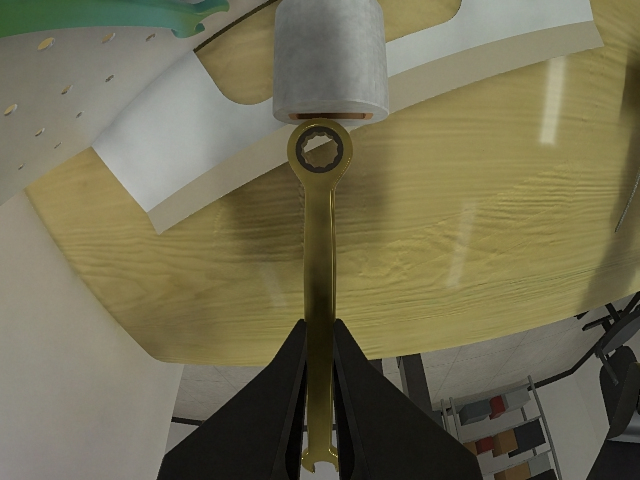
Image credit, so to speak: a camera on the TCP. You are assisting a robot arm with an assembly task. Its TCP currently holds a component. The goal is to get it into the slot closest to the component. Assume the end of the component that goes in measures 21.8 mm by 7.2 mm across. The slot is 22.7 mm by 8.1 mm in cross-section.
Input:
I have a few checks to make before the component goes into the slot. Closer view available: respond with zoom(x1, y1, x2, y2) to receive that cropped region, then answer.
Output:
zoom(180, 60, 480, 360)
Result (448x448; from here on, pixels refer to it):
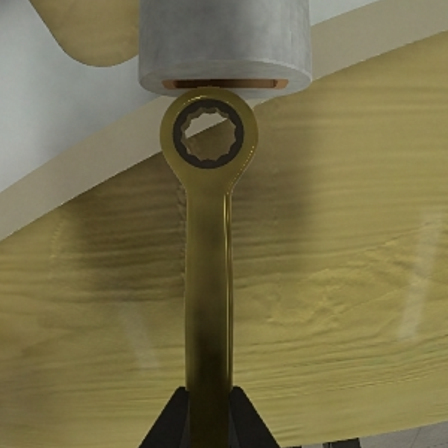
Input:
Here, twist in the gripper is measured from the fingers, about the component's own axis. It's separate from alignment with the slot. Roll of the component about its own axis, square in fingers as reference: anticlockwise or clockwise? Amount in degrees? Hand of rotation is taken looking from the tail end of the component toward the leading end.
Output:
4 degrees anticlockwise
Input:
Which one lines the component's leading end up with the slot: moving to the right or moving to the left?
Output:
right
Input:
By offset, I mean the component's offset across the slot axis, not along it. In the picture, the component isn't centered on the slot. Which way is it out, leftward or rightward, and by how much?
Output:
Leftward, 4 mm
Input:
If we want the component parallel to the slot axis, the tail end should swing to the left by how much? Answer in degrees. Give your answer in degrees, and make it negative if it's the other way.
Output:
-1
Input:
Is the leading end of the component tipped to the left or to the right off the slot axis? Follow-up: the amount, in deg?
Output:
1 degree right
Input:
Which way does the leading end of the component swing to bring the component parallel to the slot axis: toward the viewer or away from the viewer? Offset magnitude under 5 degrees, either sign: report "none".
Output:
none
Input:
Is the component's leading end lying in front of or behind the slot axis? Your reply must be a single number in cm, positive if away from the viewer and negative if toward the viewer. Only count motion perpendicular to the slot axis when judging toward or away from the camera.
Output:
0.2
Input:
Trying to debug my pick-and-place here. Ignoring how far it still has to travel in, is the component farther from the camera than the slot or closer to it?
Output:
Farther
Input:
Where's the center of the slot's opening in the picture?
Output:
[225, 83]
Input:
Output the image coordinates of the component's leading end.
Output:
[209, 88]
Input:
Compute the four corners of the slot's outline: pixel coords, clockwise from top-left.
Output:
[171, 80], [279, 79], [275, 88], [175, 88]
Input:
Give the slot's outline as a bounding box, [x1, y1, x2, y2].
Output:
[171, 79, 279, 88]
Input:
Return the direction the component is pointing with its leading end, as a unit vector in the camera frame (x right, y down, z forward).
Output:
[0.00, -0.99, -0.16]
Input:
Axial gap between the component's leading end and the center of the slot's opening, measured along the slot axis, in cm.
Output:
0.1 cm
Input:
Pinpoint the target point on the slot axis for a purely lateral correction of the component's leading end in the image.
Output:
[225, 86]
